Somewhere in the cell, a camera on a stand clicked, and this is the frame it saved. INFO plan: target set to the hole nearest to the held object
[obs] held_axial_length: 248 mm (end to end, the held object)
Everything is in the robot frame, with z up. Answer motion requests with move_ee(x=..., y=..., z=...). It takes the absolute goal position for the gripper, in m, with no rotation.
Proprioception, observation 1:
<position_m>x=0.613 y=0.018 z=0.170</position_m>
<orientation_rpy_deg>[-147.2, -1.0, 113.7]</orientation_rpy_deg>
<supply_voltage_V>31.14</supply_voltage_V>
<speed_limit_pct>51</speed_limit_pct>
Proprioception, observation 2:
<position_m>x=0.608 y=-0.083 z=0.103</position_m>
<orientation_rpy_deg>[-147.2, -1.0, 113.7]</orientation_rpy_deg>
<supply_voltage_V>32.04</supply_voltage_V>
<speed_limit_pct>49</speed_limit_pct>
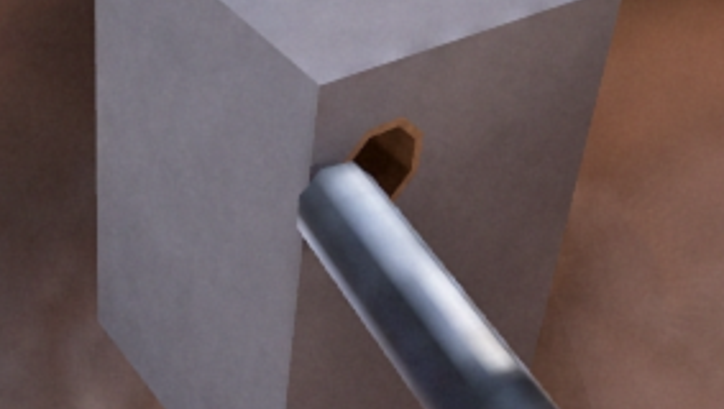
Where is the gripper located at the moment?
x=0.608 y=-0.083 z=0.103
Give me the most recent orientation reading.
[-147.2, -1.0, 113.7]
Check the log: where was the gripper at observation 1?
x=0.613 y=0.018 z=0.170
